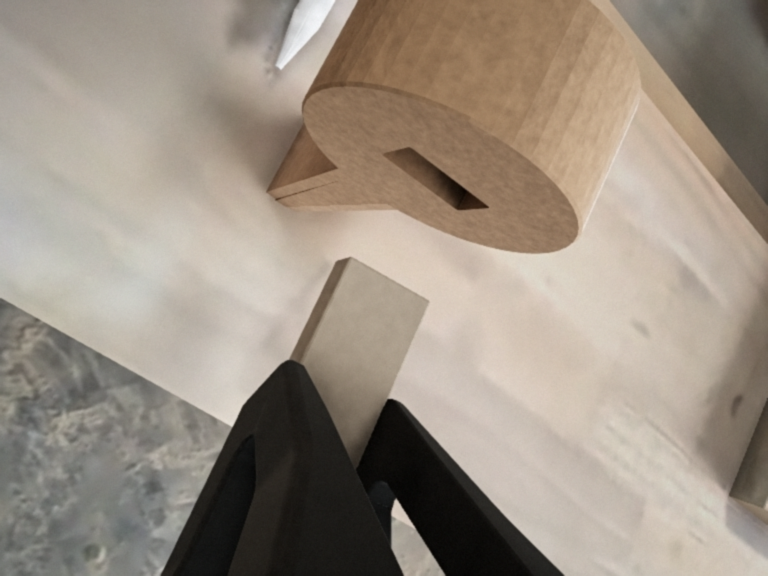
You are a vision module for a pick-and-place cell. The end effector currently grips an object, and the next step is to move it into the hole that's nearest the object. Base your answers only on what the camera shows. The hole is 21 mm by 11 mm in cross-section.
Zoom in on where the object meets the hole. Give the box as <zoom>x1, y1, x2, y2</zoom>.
<zoom>200, 20, 620, 440</zoom>
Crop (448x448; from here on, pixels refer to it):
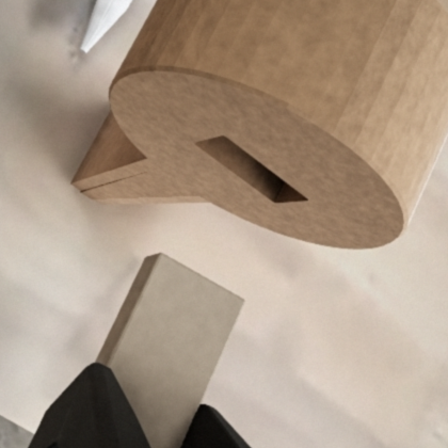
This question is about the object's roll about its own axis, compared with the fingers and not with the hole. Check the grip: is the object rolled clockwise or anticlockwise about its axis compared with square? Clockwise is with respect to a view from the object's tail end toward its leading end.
anticlockwise
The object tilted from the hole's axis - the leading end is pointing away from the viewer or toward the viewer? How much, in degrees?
away, 3°
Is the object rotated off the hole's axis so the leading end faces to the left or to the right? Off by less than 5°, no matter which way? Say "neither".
neither
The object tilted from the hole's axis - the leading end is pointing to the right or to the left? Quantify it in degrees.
left, 2°
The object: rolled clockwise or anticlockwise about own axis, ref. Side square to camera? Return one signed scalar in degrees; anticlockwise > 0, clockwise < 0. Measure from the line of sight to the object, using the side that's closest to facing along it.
-19
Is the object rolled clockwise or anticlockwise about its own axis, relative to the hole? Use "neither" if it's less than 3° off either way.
anticlockwise
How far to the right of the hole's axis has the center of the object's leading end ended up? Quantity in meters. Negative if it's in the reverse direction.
0.000
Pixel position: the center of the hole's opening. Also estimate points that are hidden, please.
(251, 171)
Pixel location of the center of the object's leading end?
(195, 277)
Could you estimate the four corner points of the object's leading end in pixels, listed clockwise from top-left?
(145, 255), (160, 251), (247, 300), (227, 301)
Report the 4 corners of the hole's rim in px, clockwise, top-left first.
(192, 142), (224, 135), (309, 200), (274, 203)
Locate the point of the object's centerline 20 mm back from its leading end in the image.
(148, 381)
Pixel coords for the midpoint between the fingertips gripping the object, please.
(132, 409)
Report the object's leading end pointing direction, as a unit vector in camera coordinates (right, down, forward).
[0.40, -0.89, 0.23]
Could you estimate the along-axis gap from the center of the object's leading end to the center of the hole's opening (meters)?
0.022 m
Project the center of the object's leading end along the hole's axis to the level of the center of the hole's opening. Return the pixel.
(248, 171)
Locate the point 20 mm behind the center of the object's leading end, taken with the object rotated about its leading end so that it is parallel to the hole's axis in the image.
(144, 380)
